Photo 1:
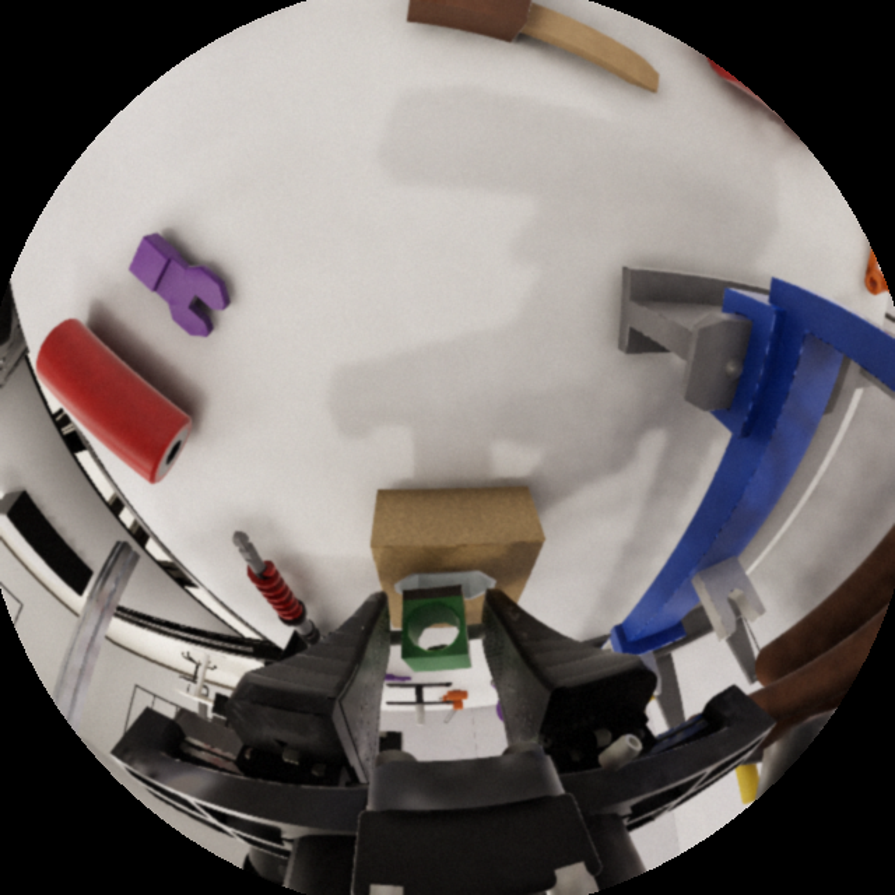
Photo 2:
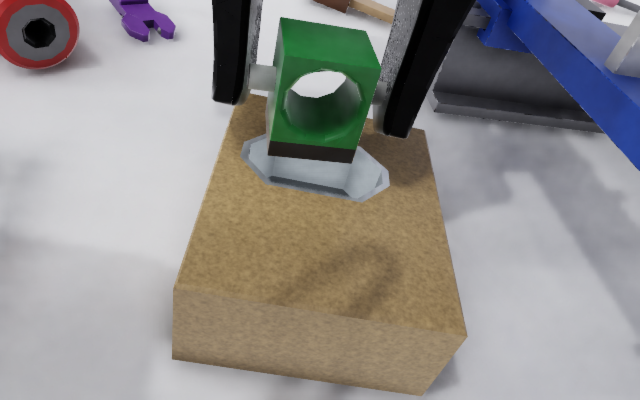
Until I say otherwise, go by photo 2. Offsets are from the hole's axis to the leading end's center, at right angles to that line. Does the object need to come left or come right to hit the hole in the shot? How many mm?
Right, 4.3 mm

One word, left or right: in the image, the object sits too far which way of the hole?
left

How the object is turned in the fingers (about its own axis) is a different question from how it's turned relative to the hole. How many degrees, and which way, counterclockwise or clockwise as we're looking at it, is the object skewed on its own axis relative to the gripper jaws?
9 degrees counterclockwise

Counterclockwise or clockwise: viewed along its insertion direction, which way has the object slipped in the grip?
It has slipped counterclockwise in the grip.

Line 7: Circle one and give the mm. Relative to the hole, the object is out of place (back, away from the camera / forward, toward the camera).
Back, away from the camera, 2.0 mm
